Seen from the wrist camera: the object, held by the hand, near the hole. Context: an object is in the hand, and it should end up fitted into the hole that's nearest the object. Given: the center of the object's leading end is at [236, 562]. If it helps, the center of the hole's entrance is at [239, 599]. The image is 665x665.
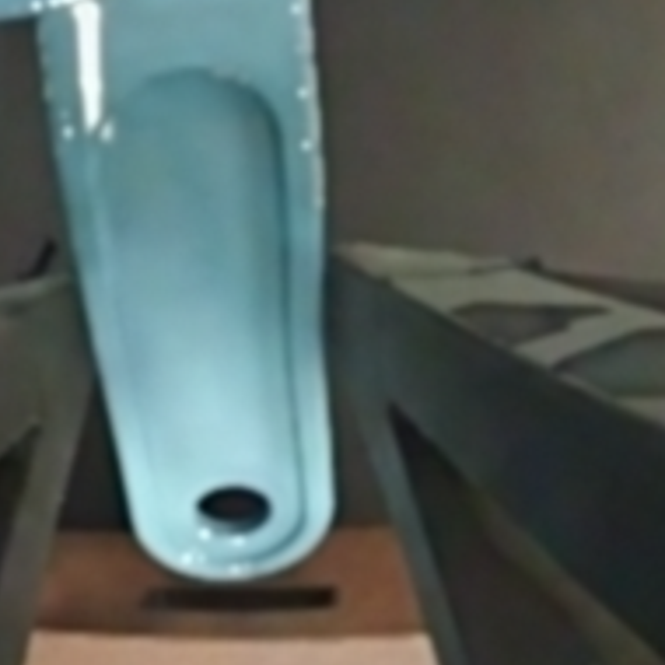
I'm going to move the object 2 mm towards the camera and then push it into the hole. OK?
No. That move goes the wrong way. Swing the object's rear end 29 deg away from the camera, pivoting on its leading end. Twist it 9 deg clockwise, as seen from its rear end. Move the object 2 mm away from the camera. Then guide it straight in.
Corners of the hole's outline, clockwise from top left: [154, 587], [333, 586], [331, 609], [142, 609]
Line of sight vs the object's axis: 37 deg
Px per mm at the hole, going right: 6.7
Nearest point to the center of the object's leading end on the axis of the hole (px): [236, 558]
